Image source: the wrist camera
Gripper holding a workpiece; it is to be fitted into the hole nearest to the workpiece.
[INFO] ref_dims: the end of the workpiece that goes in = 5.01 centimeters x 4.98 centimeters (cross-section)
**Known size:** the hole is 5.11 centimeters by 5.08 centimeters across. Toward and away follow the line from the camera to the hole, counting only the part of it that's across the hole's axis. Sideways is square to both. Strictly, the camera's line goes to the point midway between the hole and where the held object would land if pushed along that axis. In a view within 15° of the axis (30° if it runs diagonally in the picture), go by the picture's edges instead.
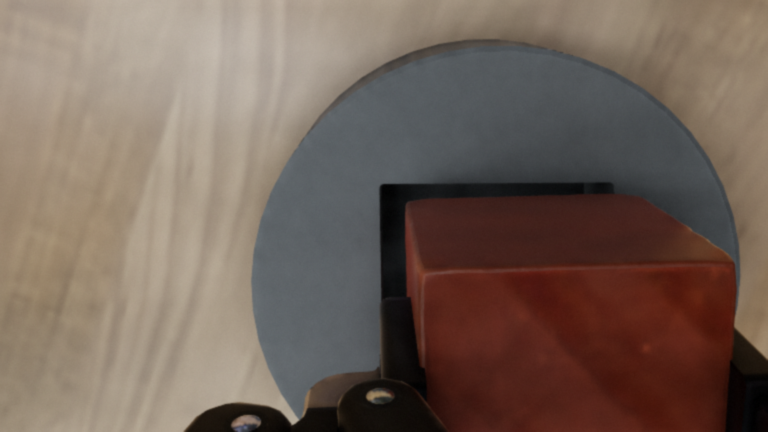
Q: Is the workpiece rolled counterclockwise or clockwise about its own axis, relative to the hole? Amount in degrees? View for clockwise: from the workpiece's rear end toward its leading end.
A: counterclockwise, 1°

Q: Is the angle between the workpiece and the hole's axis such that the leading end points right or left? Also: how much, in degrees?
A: left, 1°

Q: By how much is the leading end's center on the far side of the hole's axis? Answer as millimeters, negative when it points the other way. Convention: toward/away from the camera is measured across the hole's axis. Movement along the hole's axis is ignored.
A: 2.8

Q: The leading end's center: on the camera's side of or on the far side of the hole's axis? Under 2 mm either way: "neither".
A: far side

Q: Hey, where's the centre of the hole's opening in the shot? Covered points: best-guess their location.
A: (494, 294)

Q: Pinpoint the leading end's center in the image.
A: (520, 305)

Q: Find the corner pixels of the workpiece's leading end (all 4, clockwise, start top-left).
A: (404, 198), (638, 191), (628, 406), (409, 413)

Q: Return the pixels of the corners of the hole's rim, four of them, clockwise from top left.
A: (379, 184), (614, 181), (602, 398), (382, 400)

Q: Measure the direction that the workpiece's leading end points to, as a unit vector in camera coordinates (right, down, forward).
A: [-0.01, -0.24, 0.97]

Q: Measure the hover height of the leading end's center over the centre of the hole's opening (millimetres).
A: 4.3 mm

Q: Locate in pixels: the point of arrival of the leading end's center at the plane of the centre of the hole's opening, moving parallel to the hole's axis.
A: (517, 299)
